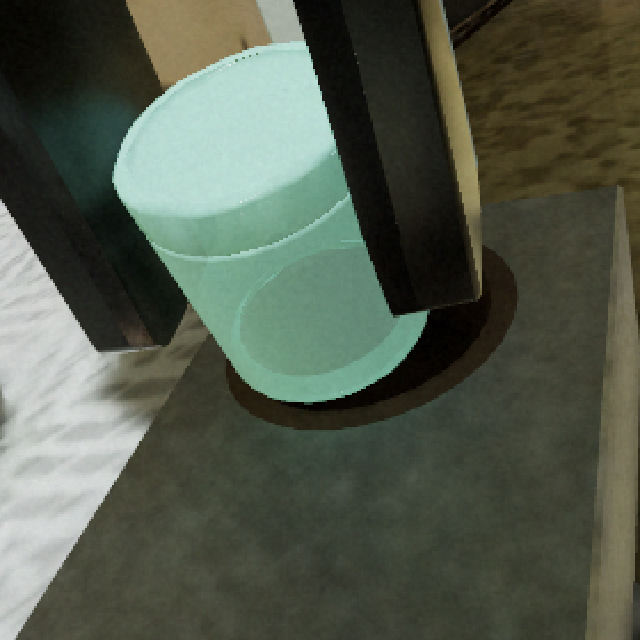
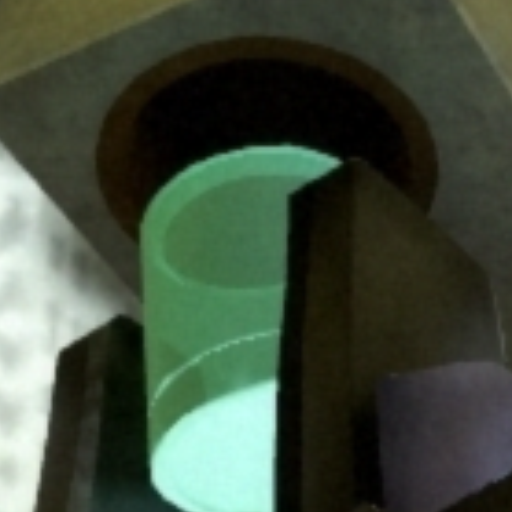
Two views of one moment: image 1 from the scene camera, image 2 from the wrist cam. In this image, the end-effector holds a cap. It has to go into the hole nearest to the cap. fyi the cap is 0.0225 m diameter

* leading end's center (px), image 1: (326, 316)
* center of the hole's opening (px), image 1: (363, 319)
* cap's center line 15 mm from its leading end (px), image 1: (277, 214)
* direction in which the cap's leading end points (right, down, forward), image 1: [0.33, 0.60, 0.73]
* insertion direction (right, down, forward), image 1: [0.35, 0.74, 0.57]
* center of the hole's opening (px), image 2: (267, 172)
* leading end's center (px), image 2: (258, 221)
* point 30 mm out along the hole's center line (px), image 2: (238, 423)
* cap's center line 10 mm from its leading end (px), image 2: (268, 306)
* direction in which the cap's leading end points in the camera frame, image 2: [-0.17, -0.62, 0.77]
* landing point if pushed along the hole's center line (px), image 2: (260, 200)
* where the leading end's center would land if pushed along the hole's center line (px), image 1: (335, 337)

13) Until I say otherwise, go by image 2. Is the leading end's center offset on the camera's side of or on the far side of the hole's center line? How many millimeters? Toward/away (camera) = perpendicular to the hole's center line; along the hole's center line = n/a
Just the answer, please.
3.8 mm to the far side

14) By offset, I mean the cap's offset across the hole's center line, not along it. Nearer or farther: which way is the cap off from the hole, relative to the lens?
Farther

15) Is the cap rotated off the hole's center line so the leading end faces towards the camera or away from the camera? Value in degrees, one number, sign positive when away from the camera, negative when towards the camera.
-6

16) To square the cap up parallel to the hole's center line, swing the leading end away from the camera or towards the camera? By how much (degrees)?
6° away

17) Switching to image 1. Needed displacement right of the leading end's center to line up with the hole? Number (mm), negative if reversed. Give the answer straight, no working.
3.6

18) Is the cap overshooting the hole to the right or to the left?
left
